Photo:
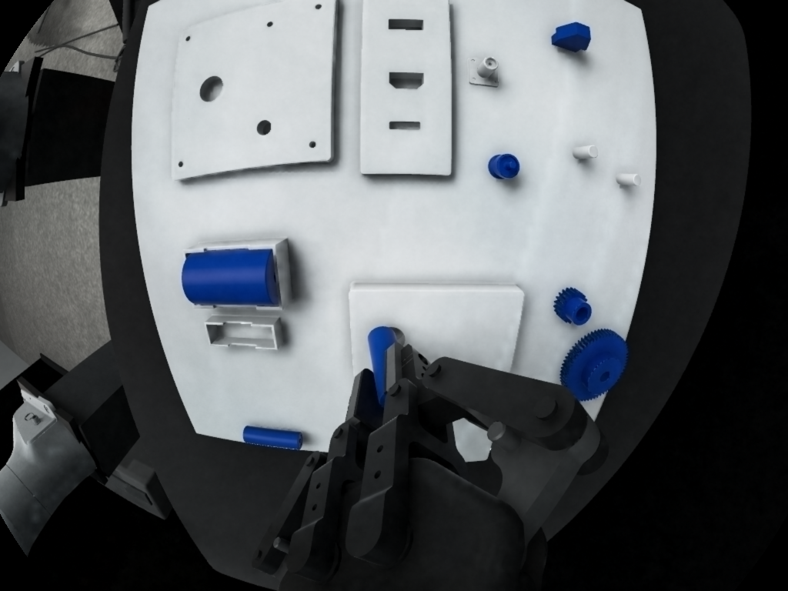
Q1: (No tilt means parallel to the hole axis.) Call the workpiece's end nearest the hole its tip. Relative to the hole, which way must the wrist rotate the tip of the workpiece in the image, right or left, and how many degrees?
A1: Right, 10 degrees
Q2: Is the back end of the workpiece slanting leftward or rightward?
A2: It slants rightward.
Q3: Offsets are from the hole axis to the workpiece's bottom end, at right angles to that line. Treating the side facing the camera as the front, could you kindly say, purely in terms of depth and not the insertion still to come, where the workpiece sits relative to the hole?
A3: In front of it
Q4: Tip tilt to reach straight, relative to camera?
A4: 9° away from the camera.
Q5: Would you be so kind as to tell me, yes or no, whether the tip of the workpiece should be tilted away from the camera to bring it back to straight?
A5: Yes
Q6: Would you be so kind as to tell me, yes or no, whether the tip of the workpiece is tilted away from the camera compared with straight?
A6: No
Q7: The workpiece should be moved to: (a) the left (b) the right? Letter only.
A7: b
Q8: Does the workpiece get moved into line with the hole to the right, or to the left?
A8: right
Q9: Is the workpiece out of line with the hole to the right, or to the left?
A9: left
